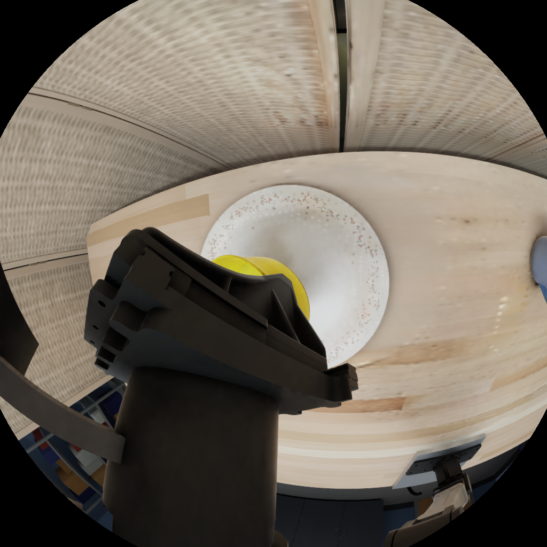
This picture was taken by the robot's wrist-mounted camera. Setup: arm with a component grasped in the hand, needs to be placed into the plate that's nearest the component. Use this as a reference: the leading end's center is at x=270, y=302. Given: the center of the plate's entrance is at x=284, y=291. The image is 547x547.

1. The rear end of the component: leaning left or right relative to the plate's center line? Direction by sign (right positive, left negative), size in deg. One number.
-22
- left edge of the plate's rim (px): x=202, y=284
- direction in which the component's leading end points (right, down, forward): [0.61, -0.23, 0.76]

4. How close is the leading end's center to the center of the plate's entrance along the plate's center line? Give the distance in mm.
Hard to tell from this far: about 35 to 62 mm. A closer look would help.
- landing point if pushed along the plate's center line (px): x=281, y=290
